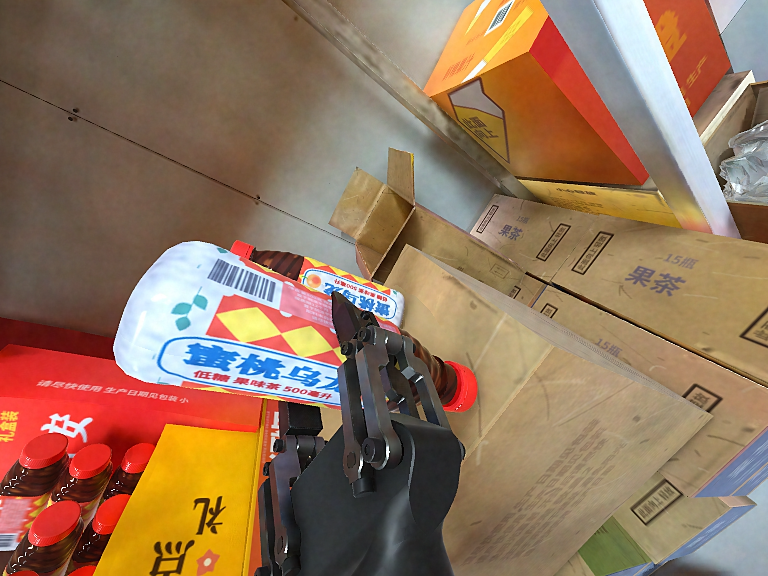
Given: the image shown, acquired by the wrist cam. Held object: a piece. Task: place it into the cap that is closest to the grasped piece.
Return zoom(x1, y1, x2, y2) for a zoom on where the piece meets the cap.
zoom(250, 230, 480, 460)
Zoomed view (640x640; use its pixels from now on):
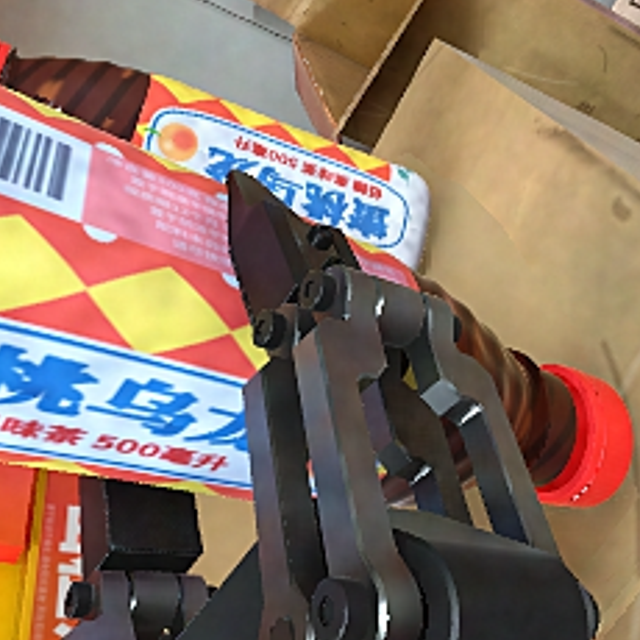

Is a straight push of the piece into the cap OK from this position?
No. Swing the piece's back end 3 deg to the far side, pivoting on its leading end. Then guide it straight in.

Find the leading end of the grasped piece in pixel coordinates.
[532, 427]

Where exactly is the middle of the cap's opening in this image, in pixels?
[544, 430]

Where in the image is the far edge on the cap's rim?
[506, 421]

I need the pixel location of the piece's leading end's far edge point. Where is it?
[493, 417]

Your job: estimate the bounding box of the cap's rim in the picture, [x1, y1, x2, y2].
[505, 372, 589, 492]

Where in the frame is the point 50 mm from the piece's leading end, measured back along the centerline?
[401, 389]

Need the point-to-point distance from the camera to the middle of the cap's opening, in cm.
24.6 cm

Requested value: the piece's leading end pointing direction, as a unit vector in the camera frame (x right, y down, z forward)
[0.80, 0.37, 0.48]

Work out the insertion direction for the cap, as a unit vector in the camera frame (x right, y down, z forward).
[0.83, 0.34, 0.45]

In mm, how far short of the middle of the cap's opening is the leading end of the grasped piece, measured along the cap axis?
5.4 mm

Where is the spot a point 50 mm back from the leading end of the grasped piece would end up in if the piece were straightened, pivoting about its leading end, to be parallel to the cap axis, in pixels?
[395, 394]

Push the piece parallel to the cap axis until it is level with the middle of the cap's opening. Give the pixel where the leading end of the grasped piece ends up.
[545, 430]
